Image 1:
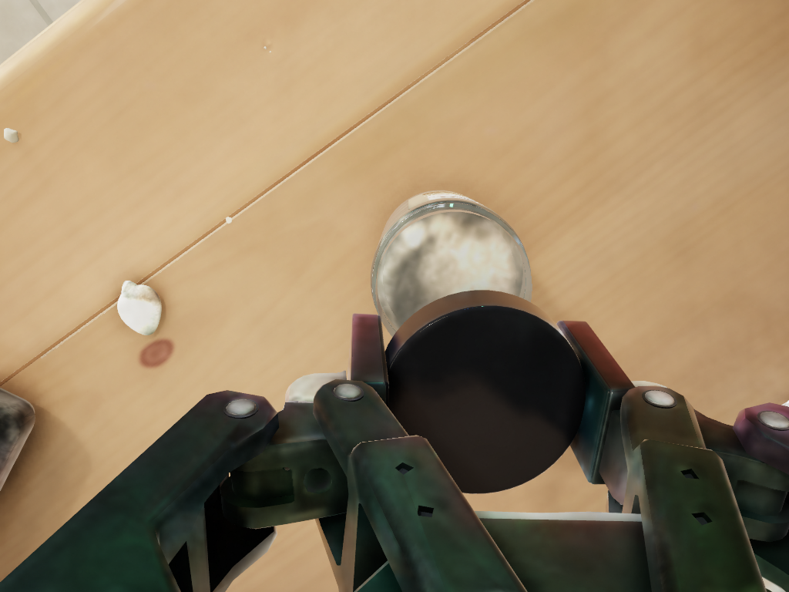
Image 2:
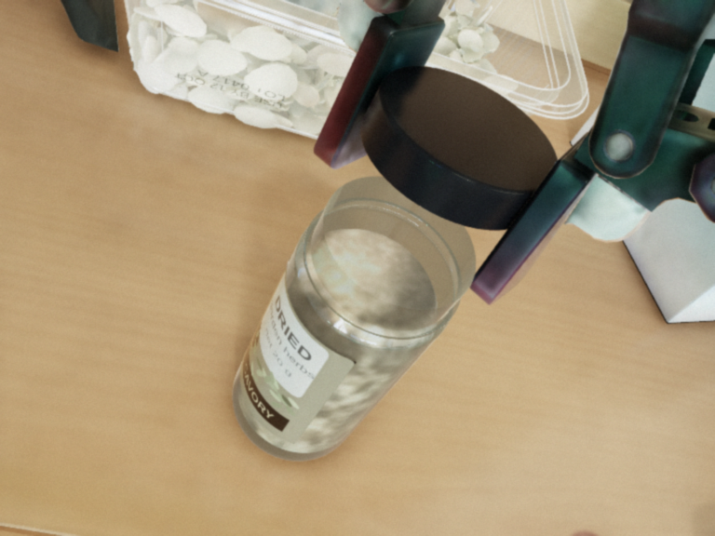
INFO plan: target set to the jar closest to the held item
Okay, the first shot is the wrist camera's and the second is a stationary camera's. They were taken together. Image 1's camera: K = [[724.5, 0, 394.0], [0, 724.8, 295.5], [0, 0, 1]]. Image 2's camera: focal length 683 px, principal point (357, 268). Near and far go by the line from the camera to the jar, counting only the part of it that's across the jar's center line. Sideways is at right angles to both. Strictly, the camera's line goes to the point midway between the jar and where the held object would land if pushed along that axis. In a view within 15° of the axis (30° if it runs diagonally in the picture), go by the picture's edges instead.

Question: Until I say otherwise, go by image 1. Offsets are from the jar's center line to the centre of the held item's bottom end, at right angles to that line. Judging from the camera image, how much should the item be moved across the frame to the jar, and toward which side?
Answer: 5 mm toward the left
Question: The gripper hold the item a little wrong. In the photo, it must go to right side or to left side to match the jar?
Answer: Left side
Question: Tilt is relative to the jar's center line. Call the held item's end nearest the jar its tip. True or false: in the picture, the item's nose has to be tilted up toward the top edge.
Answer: False
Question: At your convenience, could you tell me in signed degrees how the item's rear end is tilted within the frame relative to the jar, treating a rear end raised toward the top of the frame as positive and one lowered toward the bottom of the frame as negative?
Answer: -8°
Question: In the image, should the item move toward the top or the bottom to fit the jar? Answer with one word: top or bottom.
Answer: top
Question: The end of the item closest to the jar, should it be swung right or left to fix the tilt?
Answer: It should be swung right.
